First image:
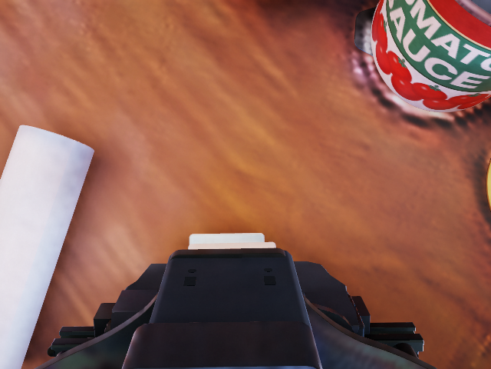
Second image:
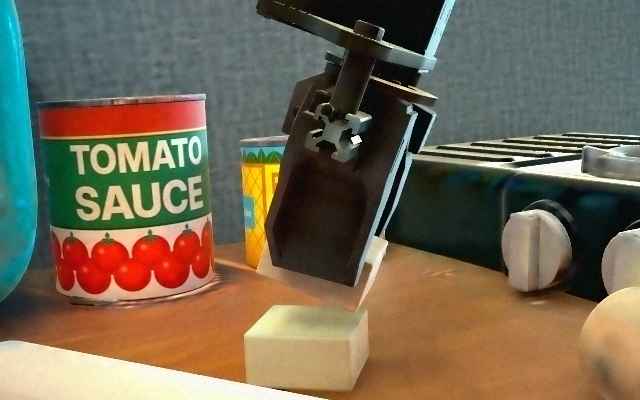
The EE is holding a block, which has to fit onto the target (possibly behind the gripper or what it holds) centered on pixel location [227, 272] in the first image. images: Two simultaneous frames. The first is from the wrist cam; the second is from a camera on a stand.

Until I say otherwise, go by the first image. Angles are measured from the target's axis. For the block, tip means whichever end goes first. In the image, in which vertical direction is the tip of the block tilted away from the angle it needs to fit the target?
Up

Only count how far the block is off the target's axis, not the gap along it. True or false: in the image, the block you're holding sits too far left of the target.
False

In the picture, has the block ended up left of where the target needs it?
No

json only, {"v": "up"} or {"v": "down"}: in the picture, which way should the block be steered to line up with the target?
{"v": "up"}

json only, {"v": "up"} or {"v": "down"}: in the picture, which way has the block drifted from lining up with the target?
{"v": "down"}

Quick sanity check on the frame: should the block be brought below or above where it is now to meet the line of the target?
Above
